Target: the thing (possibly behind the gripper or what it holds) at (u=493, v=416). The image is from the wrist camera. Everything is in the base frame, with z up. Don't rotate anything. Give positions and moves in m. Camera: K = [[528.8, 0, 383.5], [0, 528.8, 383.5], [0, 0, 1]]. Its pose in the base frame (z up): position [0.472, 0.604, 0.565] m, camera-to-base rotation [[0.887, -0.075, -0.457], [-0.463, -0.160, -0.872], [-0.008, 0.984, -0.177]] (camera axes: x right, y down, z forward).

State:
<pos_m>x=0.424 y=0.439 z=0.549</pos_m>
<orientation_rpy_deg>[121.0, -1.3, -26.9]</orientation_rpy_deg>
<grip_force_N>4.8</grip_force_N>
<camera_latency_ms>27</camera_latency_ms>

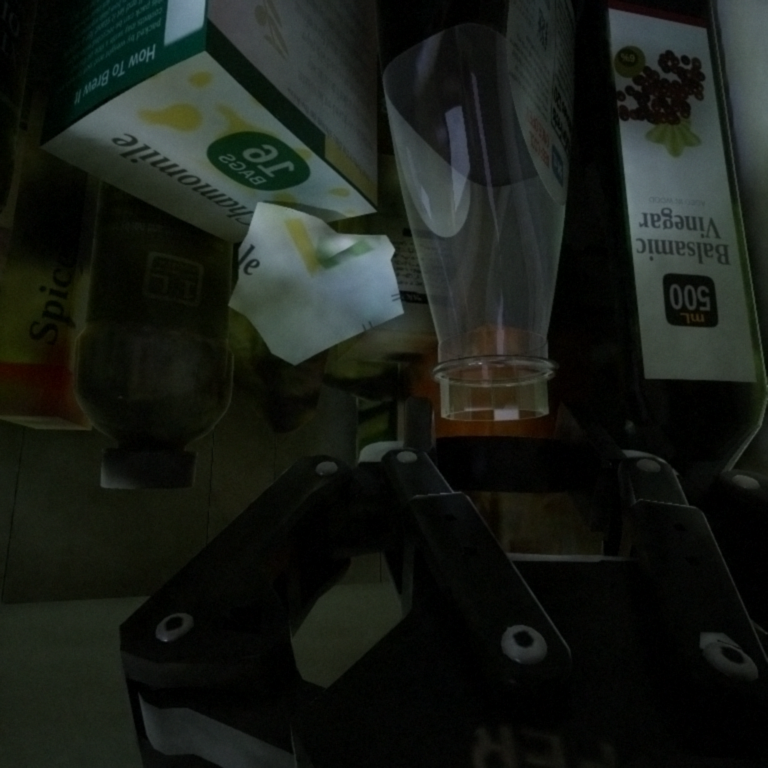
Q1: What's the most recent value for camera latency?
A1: 27 ms

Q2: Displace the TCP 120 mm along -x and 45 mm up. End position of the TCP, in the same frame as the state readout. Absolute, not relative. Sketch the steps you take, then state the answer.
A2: Now at x=0.424 y=0.439 z=0.549
Move by x=-0.120 y=0.000 z=0.045
x: 0.424 - 0.120 = 0.304
y: 0.439 + 0.000 = 0.439
z: 0.549 + 0.045 = 0.594
Answer: x=0.304 y=0.439 z=0.594
